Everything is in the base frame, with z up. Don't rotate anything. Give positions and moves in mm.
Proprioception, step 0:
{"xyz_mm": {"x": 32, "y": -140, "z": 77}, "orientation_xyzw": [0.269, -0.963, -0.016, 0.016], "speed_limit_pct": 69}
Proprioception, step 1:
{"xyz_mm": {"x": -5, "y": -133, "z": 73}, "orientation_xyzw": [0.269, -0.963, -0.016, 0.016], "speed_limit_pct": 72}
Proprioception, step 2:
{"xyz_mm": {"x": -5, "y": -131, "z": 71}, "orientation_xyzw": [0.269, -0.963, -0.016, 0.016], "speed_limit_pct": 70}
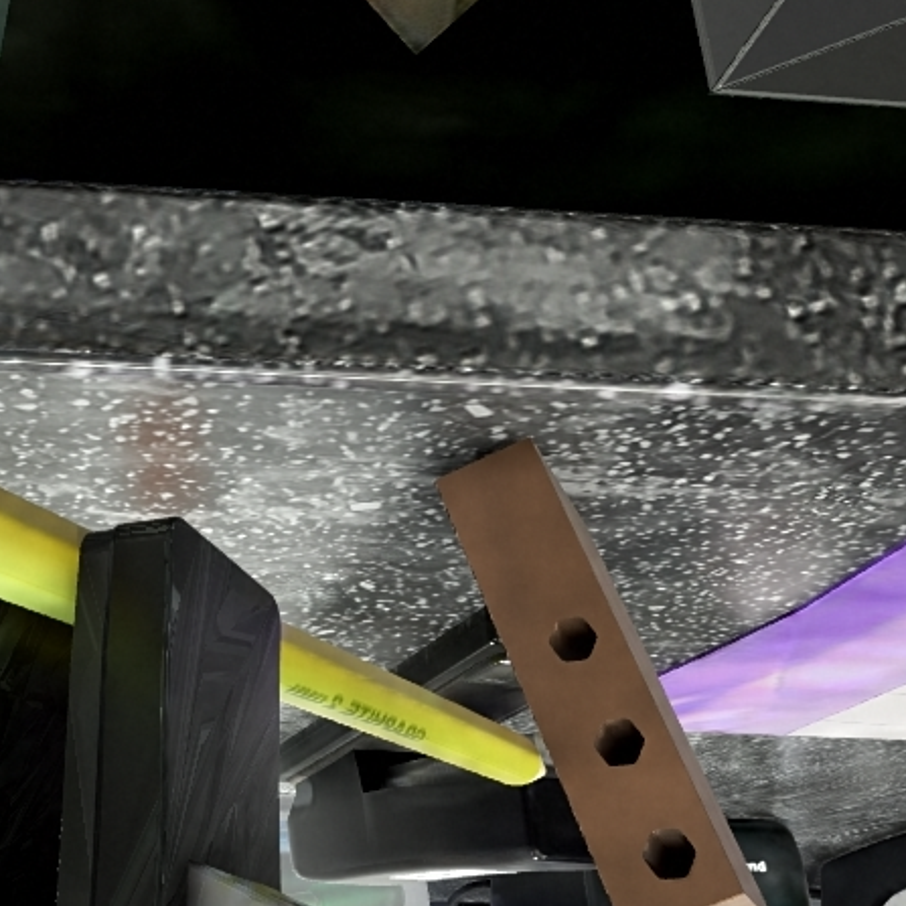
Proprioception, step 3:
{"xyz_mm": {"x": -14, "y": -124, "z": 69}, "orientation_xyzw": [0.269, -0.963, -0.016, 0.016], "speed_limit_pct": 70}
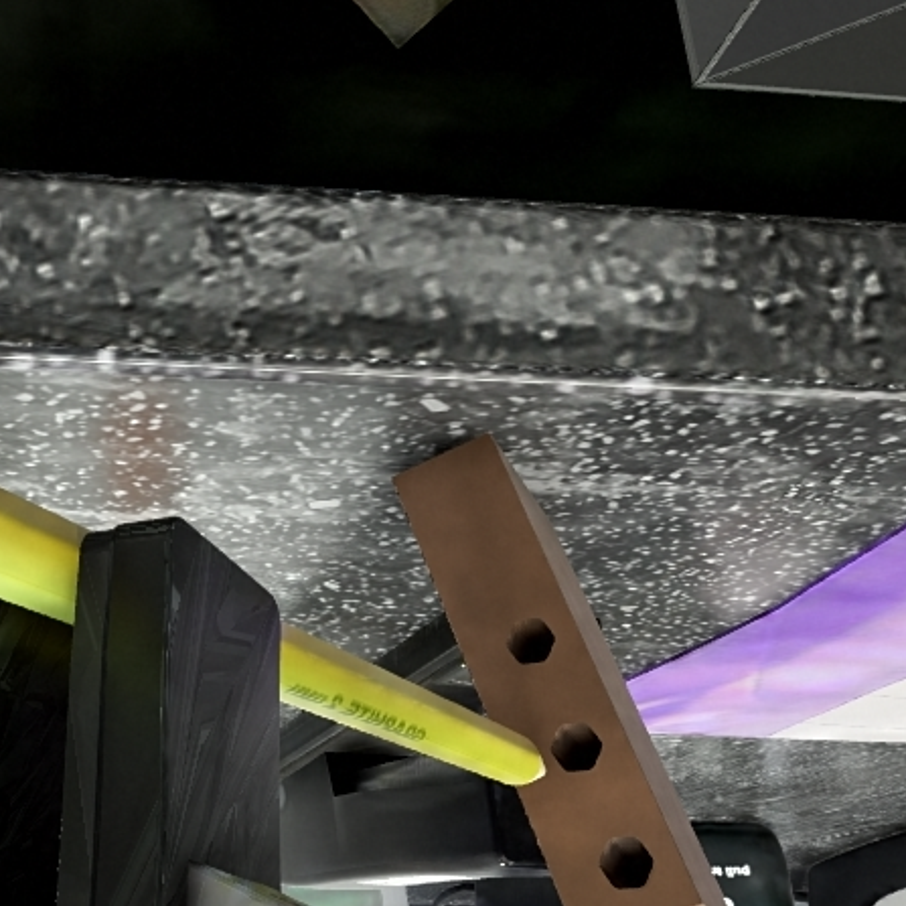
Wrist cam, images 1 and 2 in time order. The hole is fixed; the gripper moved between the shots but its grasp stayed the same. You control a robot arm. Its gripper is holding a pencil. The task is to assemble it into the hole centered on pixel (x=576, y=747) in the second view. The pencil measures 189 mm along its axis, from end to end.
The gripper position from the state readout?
{"x": -14, "y": -124, "z": 69}
